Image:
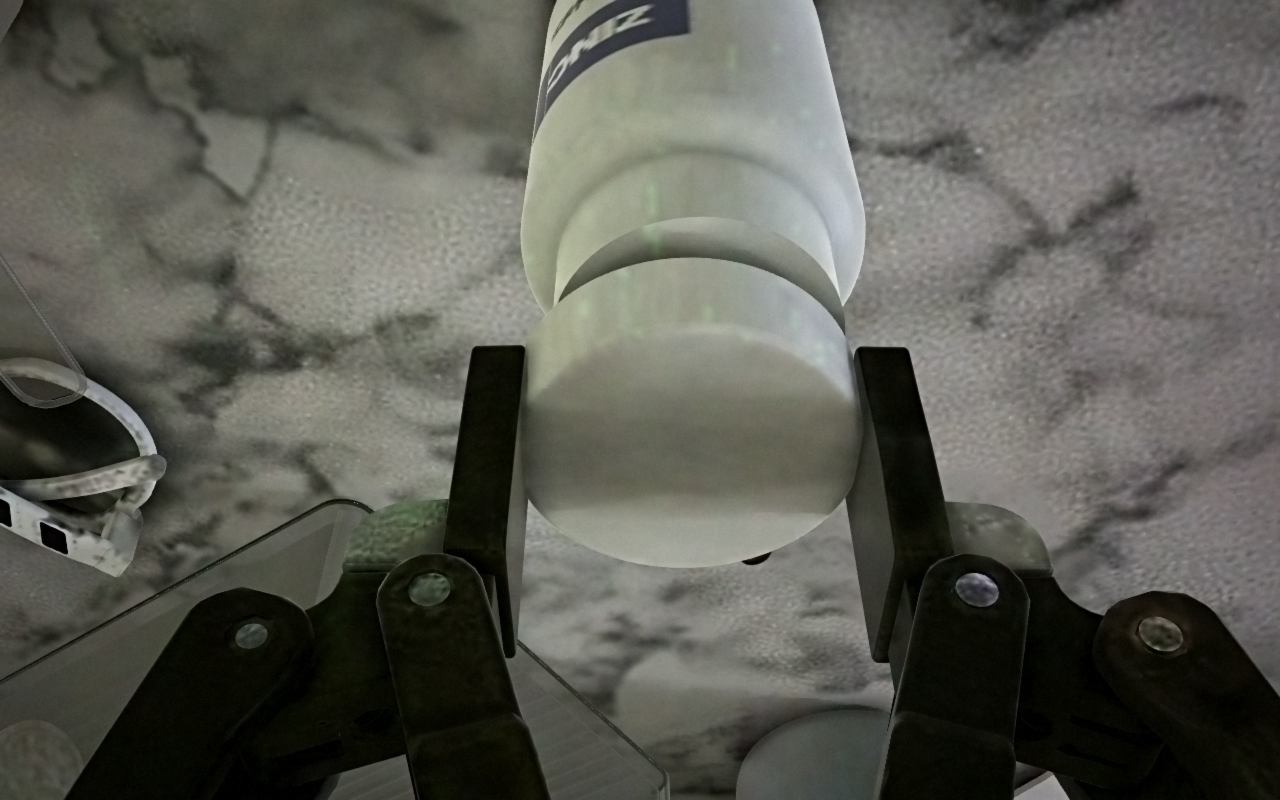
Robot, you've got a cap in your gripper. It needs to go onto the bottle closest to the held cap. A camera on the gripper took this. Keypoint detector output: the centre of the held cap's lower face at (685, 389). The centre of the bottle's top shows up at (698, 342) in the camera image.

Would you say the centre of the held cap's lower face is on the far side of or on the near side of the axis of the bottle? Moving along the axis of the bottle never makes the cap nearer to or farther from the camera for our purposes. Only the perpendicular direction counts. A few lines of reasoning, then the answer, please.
Leading end at (685, 389), bottle at (698, 342)
Gap along the axis ≈ 3.0 mm
Pushed straight on, it lands at (685, 376)
Its miss has a component of 33.0 px to the far side
Scale that way ≈ 5.66 px/mm
Offset = 33.0 / 5.66 = 5.8 mm
Answer: Far side

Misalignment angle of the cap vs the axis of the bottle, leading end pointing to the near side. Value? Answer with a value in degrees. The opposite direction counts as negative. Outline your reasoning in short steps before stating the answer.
If it were straight, the cap would be seen about 39° from end-on
It's seen about 43° from end-on
Its tail end leans 43 - 39 = 4° to the far side, so its leading end points to the near side
Answer: 4

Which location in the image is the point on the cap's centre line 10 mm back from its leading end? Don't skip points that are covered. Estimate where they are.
(687, 440)

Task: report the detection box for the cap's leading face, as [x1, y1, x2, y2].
[516, 255, 853, 502]

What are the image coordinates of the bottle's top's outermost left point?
(551, 350)

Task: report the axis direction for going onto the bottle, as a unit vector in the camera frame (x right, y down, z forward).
[0.00, -0.63, 0.77]

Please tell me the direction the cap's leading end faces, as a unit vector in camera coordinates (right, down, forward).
[-0.01, -0.69, 0.72]

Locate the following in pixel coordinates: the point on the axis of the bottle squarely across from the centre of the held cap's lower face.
(698, 355)

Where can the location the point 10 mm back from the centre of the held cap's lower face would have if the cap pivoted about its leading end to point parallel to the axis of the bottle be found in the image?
(687, 436)
